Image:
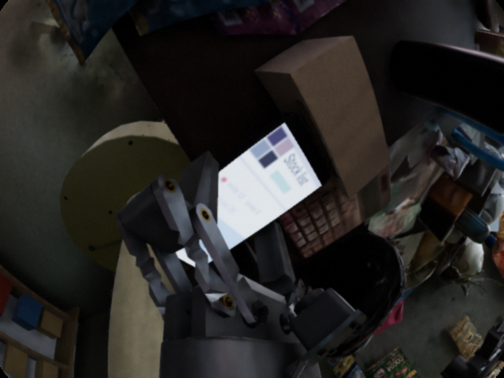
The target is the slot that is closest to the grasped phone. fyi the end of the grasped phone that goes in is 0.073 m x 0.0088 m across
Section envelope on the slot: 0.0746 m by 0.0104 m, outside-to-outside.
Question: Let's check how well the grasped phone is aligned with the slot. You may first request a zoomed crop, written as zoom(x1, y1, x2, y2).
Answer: zoom(200, 50, 380, 230)
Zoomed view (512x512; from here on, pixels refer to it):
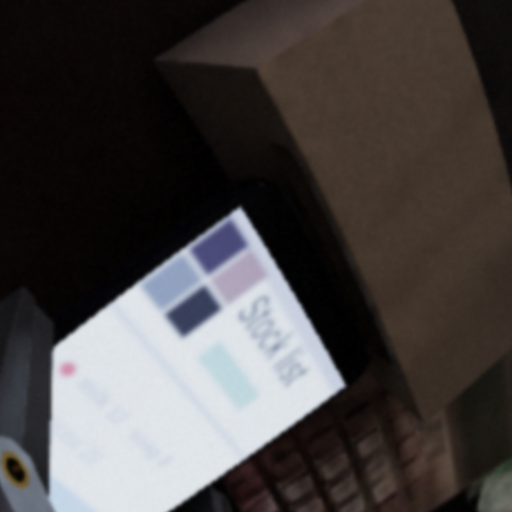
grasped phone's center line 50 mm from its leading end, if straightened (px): (179, 388)
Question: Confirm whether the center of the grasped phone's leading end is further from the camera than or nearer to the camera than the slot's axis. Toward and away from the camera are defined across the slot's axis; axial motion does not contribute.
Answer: further
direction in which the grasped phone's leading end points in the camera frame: [0.80, -0.59, -0.16]
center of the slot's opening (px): (341, 265)
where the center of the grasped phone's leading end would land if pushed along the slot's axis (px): (333, 269)
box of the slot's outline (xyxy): [267, 139, 395, 368]
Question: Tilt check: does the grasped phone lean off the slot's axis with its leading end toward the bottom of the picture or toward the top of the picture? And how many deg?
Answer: down, 1 degree
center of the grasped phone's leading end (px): (327, 273)
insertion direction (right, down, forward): [0.79, -0.61, -0.10]
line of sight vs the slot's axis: 74 degrees
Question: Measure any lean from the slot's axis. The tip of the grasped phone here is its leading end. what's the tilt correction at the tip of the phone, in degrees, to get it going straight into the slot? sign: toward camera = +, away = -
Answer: -3°
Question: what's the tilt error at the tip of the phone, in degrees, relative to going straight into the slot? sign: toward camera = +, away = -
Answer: +3°
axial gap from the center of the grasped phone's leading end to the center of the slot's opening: 0.2 cm
